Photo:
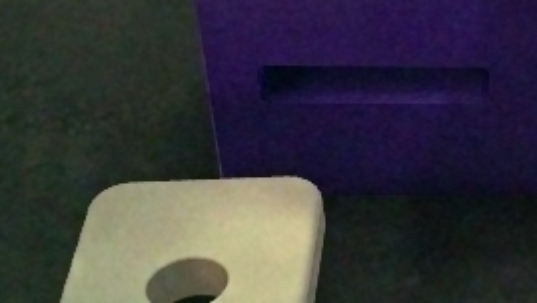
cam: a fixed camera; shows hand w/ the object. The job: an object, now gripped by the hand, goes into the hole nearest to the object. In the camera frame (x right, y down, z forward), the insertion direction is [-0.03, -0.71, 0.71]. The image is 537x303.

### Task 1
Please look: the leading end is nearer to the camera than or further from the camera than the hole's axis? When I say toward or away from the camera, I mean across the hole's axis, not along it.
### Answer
further
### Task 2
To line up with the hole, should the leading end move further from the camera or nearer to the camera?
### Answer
nearer
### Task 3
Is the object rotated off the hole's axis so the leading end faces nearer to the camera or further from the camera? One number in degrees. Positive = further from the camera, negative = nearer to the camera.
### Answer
13.6
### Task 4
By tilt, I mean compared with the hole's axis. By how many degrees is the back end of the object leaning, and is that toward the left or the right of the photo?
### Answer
2.2°, toward the left.
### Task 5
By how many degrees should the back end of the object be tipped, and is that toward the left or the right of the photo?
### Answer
2.2°, toward the right.
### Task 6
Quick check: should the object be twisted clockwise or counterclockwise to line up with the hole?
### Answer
clockwise
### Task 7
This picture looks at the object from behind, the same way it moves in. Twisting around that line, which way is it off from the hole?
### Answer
Counterclockwise.
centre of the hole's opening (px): (374, 85)
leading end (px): (210, 194)
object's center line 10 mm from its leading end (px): (199, 243)
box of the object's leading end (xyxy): [104, 169, 315, 218]
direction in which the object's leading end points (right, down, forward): [-0.03, -0.52, 0.85]
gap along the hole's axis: 16.7 mm
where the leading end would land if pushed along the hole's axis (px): (224, 97)
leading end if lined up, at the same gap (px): (366, 182)
